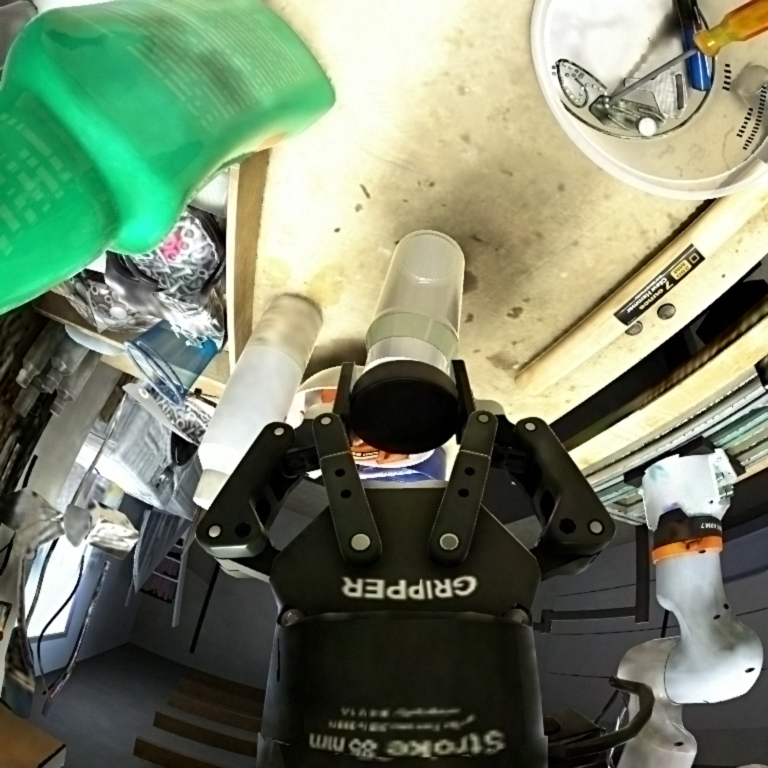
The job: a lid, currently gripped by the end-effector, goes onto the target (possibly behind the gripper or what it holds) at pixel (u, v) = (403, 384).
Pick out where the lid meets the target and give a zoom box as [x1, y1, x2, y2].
[340, 310, 500, 470]
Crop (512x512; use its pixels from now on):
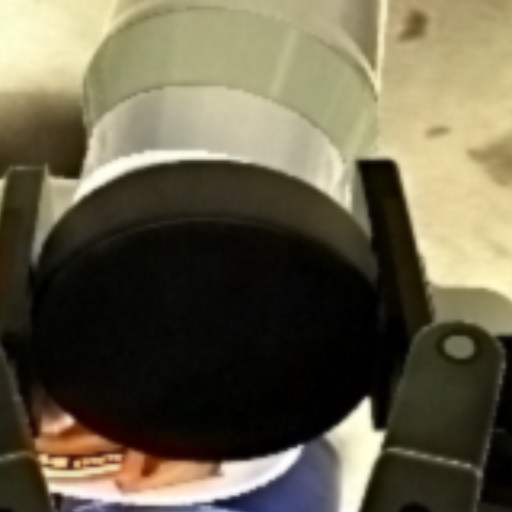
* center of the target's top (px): (204, 238)
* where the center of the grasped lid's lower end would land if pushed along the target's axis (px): (218, 242)
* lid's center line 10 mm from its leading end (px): (206, 346)

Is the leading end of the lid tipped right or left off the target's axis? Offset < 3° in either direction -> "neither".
left

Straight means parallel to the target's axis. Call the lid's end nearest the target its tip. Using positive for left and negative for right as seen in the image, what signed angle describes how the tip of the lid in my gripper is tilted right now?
7°
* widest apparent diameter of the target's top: 272 px
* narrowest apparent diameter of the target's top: 158 px
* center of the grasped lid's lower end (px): (208, 296)
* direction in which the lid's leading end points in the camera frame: [0.06, -0.66, 0.75]

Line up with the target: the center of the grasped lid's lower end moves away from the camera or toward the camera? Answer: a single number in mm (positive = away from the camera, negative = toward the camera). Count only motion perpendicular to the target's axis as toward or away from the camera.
0

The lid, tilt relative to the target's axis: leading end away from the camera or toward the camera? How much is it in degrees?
away, 14°

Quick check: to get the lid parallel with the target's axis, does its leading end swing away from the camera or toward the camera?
toward
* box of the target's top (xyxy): [72, 150, 340, 313]
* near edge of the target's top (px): (221, 152)
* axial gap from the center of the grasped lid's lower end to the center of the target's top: 10 mm
